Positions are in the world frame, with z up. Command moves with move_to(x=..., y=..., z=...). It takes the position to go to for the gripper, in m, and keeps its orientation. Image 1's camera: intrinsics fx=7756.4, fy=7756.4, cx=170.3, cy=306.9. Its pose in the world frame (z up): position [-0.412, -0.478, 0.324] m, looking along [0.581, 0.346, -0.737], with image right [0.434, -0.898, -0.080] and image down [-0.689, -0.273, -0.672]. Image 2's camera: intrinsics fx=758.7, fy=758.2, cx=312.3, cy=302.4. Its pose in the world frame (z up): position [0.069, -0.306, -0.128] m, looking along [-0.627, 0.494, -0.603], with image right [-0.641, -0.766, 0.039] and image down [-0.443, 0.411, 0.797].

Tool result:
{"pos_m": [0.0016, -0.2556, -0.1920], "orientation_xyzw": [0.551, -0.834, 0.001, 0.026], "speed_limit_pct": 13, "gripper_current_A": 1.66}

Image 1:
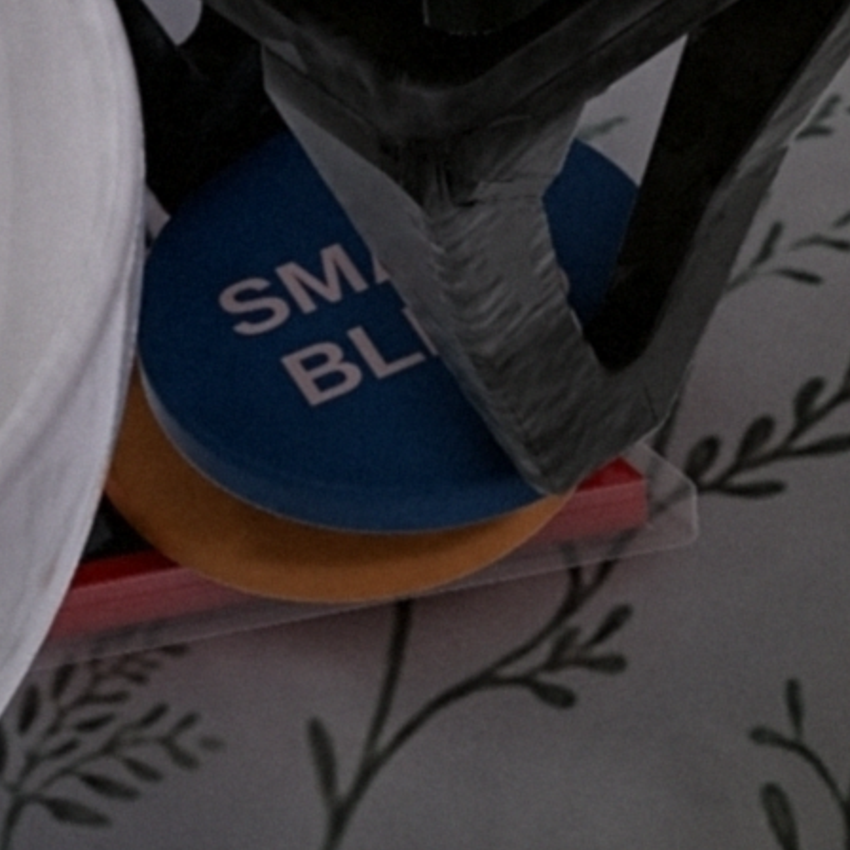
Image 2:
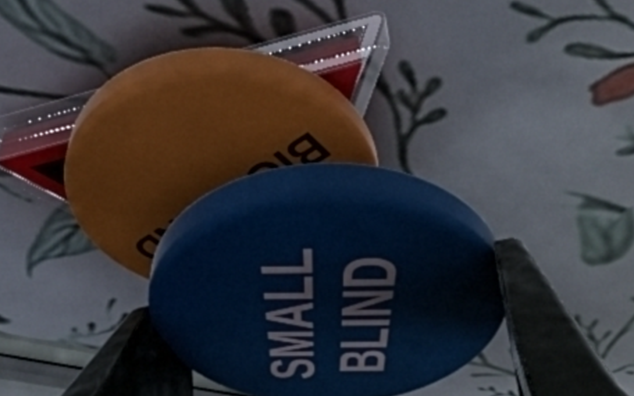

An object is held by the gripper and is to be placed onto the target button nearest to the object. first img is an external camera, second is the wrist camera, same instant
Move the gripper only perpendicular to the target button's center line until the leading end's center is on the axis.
move_to(x=0.0106, y=-0.2434, z=-0.1920)

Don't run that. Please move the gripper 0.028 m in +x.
move_to(x=0.0296, y=-0.2556, z=-0.1920)

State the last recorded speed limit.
13%
